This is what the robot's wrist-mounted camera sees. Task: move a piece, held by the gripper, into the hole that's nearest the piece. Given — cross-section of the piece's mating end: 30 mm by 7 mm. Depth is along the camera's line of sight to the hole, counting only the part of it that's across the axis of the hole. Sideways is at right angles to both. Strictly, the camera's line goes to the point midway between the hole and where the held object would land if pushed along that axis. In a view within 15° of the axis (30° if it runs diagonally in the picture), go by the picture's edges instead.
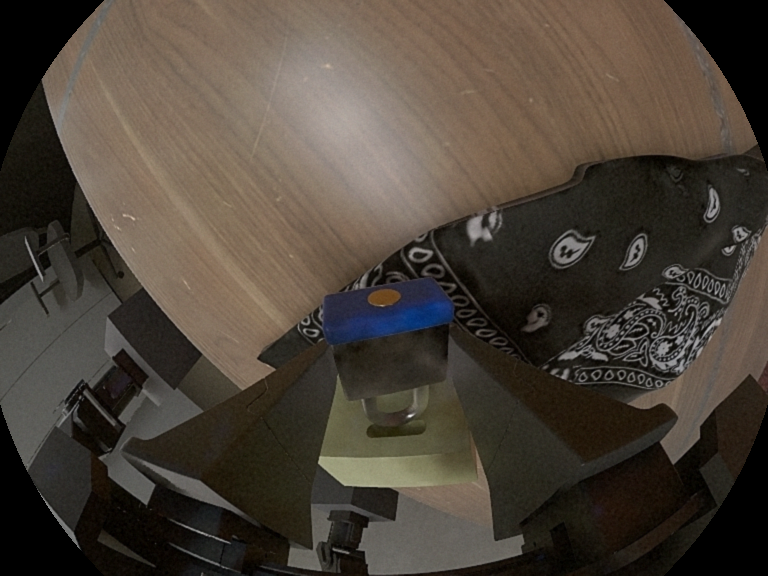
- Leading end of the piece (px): (398, 422)
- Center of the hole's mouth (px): (395, 429)
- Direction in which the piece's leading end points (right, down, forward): [0.10, 0.88, 0.46]
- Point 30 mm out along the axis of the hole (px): (374, 394)
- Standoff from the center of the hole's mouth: 6 mm
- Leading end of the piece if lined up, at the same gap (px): (392, 423)
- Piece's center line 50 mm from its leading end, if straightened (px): (359, 350)
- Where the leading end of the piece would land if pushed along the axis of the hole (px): (401, 428)
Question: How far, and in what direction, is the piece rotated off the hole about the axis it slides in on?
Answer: 18 degrees counterclockwise
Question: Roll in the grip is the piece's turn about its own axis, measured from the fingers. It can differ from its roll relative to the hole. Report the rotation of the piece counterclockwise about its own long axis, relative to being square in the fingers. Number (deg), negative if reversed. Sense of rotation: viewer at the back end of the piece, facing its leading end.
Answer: 10
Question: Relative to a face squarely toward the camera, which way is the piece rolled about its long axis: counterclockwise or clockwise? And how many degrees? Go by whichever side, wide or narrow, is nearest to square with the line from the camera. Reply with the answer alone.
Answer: Counterclockwise, 8°
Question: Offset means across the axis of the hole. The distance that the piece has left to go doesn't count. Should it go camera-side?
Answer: No.
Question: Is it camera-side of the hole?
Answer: Yes.
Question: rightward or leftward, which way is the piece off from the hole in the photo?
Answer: rightward
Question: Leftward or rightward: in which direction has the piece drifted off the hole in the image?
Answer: Rightward
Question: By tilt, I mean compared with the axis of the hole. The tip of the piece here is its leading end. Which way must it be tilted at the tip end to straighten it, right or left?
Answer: right
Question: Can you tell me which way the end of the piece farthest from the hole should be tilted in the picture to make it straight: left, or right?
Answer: Left
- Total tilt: 13°
